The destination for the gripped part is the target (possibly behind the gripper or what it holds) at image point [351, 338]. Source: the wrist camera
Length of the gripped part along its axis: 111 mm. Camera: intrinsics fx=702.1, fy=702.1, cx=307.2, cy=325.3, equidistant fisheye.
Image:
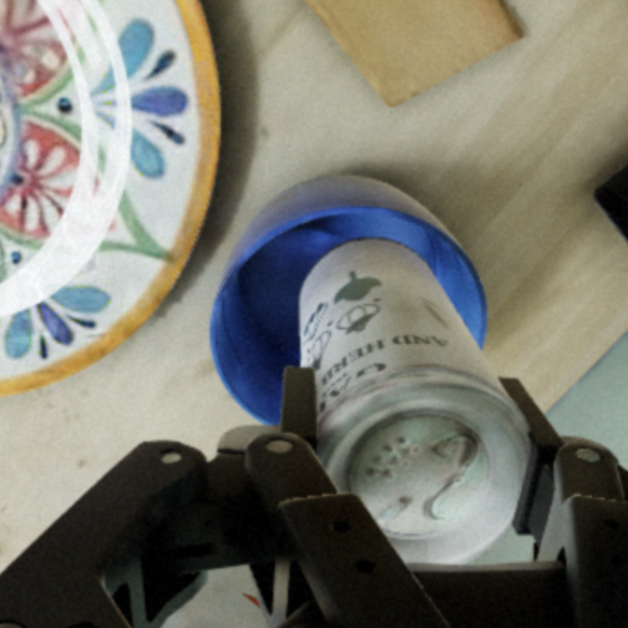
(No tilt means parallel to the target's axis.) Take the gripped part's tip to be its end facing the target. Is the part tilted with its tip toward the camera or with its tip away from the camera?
It's tilted 11° with its tip away from the camera.
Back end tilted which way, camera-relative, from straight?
Toward the camera.
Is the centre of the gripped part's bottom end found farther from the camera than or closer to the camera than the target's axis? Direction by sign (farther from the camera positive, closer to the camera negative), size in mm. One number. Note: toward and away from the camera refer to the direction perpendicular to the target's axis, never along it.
-21.8
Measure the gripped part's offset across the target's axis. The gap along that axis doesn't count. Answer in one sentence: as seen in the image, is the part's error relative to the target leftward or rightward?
Its error is rightward.
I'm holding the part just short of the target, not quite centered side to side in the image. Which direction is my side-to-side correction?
Leftward.
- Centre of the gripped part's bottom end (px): (370, 306)
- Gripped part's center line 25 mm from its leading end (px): (378, 333)
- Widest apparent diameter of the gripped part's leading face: 143 px
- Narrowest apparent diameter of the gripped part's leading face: 135 px
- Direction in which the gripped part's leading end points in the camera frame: [-0.01, -0.37, 0.93]
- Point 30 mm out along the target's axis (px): (360, 385)
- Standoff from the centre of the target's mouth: 15.9 mm
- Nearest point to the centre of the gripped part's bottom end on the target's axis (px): (356, 362)
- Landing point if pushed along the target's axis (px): (364, 284)
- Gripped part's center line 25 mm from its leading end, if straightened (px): (381, 346)
